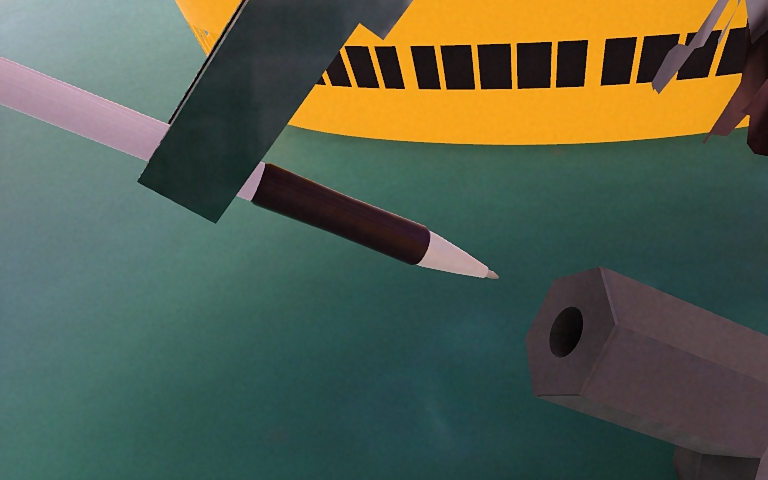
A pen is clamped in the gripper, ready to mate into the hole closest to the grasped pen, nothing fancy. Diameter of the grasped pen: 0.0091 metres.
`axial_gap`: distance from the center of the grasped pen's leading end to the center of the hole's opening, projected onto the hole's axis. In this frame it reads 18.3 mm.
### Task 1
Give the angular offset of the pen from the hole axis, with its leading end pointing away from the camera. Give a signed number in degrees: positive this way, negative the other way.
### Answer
1
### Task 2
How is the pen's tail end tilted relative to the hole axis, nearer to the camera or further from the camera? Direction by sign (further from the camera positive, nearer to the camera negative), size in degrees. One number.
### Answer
-1
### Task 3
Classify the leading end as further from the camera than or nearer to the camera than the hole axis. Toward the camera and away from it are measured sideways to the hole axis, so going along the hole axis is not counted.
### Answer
further
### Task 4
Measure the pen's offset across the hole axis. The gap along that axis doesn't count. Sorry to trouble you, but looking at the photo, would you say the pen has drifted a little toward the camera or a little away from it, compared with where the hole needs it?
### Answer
away
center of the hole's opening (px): (565, 331)
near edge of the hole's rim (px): (580, 338)
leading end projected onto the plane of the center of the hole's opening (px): (563, 303)
